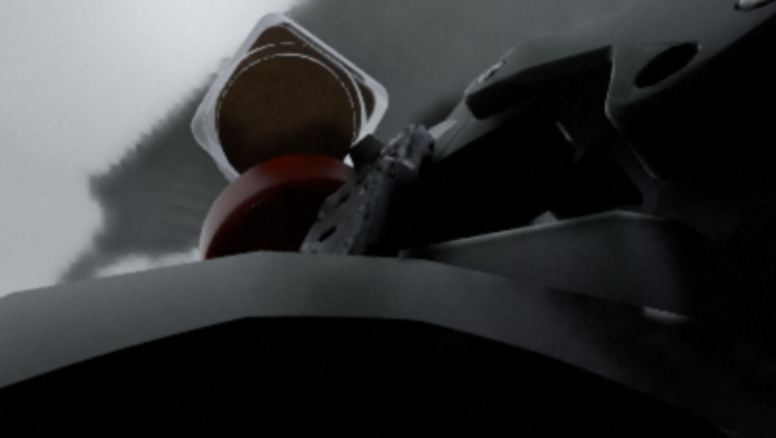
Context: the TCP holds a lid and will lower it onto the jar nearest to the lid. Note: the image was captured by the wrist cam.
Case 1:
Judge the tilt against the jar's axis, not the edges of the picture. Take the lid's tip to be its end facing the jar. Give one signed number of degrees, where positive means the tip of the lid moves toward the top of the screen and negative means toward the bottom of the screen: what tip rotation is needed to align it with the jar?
-10.2
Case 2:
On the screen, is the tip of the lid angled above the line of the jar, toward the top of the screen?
Yes
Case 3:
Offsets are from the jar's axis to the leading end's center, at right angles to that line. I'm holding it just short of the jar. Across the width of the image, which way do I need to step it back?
To the left.
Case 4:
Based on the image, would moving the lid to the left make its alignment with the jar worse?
No
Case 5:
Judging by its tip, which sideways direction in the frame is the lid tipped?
Left
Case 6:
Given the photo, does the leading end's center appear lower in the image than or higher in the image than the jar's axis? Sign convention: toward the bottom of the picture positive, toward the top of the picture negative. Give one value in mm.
26
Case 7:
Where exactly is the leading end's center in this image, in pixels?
(297,245)
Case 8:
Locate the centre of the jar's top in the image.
(286,125)
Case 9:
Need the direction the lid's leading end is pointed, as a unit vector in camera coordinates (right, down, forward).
[-0.18, -0.36, 0.92]
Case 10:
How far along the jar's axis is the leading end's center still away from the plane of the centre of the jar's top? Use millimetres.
Can't tell exactly from nearly end-on: roughly 3 to 19 mm. A side view would settle it.
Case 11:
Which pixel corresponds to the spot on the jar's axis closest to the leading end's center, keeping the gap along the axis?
(284,131)
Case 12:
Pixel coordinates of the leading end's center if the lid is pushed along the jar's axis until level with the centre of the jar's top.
(298,232)
